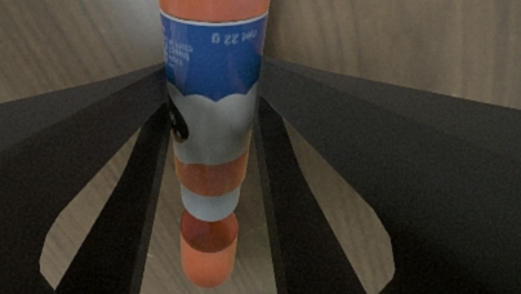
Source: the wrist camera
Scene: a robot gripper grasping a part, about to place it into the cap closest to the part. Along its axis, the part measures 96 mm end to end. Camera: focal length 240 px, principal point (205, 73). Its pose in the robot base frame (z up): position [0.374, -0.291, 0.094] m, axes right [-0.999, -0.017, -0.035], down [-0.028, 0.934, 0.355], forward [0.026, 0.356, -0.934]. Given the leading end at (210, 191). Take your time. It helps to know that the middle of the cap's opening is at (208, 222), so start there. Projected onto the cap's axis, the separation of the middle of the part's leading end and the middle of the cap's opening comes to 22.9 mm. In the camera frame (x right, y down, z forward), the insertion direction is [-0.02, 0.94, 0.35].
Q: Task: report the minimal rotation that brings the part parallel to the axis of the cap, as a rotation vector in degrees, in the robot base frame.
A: [11, 0, -1]

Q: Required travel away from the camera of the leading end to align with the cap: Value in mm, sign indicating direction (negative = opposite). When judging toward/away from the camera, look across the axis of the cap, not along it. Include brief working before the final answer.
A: Leading end at (210, 191), cap at (208, 222)
Gap along the axis ≈ 22.9 mm
Pushed straight in, it lands at (208, 229)
Its miss has a component of 7.1 px closer to the camera
Scale that way ≈ 2.05 px/mm
Offset = 7.1 / 2.05 = 3.5 mm
Answer: 3.5

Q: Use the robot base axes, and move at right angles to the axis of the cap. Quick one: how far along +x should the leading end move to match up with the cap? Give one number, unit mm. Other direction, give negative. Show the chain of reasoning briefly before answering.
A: Move right ≈ -0.1 mm, along [-1.00, 0.00, 0.01]
Move farther from the camera ≈ 3.4 mm, along [-0.01, 0.00, -1.00]
x: -0.1 × -1.0 + 3.4 × -0.01 = 0.1 mm
Answer: 0.1

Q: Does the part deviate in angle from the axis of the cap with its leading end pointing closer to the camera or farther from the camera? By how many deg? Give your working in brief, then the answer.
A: If it were straight, the part would be seen about 43° from end-on
It's seen about 32° from end-on
Its back end leans 43 - 32 = 11° closer to the camera, so its leading end points farther from the camera
Answer: 11° farther

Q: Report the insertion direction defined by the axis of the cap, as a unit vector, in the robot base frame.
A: [0.00, 1.00, 0.00]

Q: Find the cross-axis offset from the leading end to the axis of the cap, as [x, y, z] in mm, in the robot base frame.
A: [0.1, 0.0, -3.4]
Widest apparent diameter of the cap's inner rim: 54 px
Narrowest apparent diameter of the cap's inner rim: 51 px
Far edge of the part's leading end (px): (210, 166)
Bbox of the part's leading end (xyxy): [181, 166, 239, 221]
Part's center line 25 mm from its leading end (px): (210, 151)
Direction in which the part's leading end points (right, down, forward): [0.00, 0.85, 0.53]
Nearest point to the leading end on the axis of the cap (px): (210, 185)
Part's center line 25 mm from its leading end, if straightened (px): (211, 142)
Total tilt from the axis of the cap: 11°
